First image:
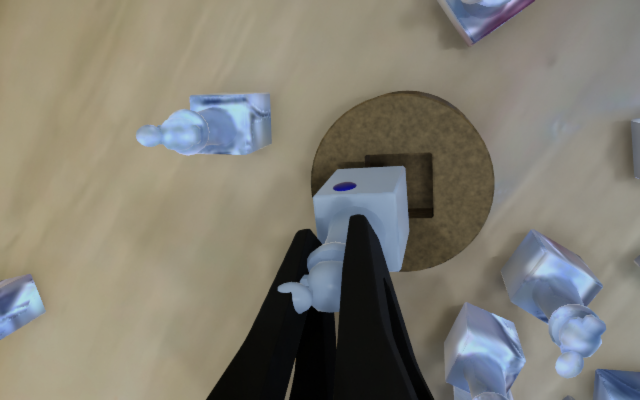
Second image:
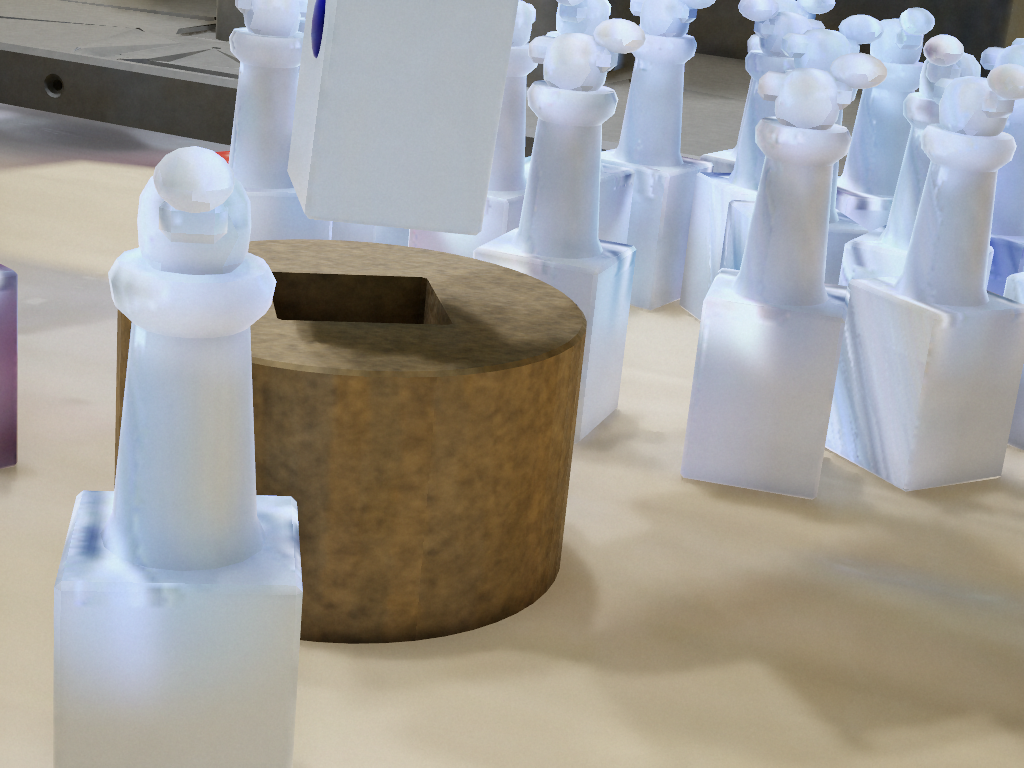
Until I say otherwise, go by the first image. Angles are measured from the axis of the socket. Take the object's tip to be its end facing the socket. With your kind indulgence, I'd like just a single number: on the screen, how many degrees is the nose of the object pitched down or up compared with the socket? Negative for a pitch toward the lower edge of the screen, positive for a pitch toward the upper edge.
+3.8°

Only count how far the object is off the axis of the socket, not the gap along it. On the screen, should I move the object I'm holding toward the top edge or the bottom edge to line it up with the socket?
top

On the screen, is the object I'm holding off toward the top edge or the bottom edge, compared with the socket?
bottom

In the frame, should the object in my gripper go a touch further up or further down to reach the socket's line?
up

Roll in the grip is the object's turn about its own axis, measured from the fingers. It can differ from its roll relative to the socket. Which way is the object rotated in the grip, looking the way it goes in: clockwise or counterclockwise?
clockwise

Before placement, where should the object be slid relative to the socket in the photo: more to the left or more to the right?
It should be slid more to the right.
